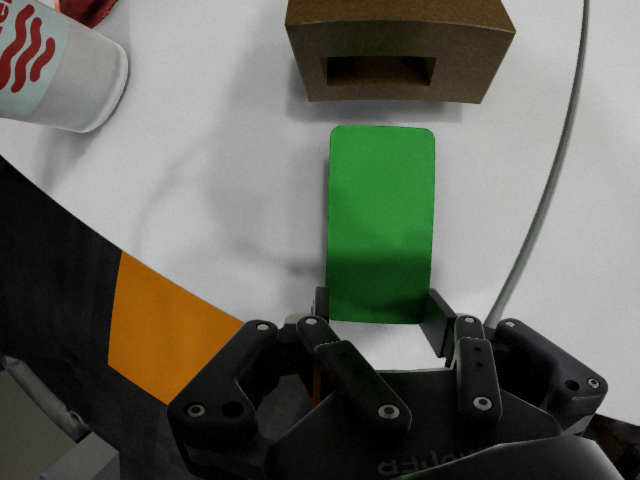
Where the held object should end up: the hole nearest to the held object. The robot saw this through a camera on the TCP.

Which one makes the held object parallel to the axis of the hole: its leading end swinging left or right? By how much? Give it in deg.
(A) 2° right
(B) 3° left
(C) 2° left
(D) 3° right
B

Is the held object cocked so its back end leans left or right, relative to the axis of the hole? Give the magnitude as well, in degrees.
left, 3°

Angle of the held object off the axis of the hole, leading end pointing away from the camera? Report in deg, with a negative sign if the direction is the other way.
-16

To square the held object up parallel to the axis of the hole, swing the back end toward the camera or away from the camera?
toward

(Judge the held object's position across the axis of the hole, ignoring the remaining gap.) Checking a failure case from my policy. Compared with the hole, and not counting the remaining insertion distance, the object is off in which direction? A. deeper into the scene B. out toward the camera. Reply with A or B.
A

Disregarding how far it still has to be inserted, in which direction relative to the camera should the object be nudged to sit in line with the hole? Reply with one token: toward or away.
toward

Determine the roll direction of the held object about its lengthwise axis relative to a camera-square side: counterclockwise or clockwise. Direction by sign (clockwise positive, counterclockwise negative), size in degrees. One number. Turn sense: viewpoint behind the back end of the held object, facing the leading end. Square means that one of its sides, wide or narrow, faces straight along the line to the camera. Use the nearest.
3

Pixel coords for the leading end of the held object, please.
[382, 130]

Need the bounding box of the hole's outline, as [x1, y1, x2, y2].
[319, 57, 436, 86]

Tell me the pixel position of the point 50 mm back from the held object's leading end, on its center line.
[380, 222]

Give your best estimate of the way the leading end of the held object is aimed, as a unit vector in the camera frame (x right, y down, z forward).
[0.03, -0.99, -0.10]

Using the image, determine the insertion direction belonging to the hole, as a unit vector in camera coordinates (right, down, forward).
[0.03, -0.98, 0.18]

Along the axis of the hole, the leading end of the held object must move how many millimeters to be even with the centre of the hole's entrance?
19.4 mm

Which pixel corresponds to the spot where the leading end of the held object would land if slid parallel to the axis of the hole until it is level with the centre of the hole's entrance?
[380, 102]

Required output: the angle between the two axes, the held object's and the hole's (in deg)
16°
